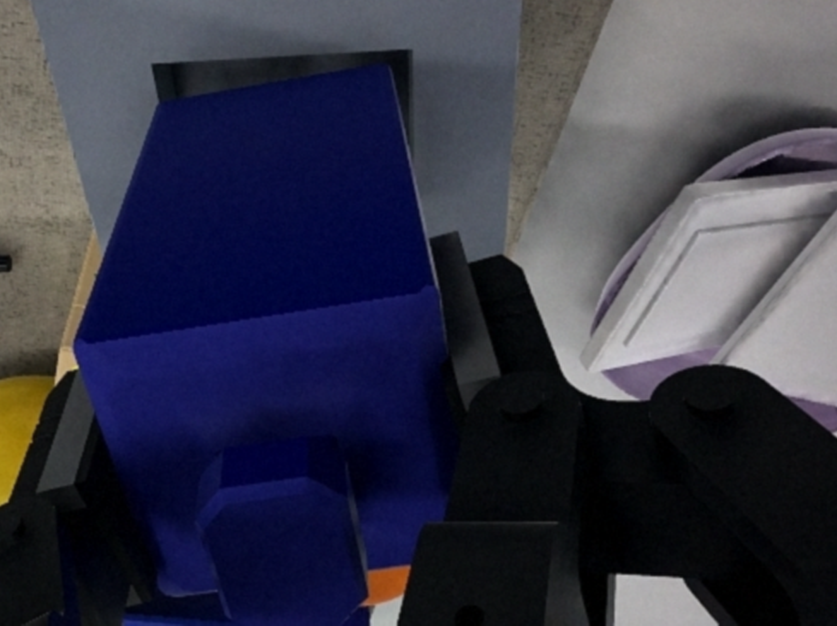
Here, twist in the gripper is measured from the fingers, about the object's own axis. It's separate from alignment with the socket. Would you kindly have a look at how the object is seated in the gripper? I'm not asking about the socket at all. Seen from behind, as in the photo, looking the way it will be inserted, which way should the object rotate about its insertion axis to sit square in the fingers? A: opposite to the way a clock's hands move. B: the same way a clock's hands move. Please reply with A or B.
A

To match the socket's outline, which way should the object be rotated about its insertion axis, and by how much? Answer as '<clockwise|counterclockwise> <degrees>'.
clockwise 6

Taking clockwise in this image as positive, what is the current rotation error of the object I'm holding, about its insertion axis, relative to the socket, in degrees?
-6°

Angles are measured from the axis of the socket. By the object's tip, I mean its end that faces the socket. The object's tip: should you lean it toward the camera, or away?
toward

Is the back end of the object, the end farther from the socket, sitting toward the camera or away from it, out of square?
Toward the camera
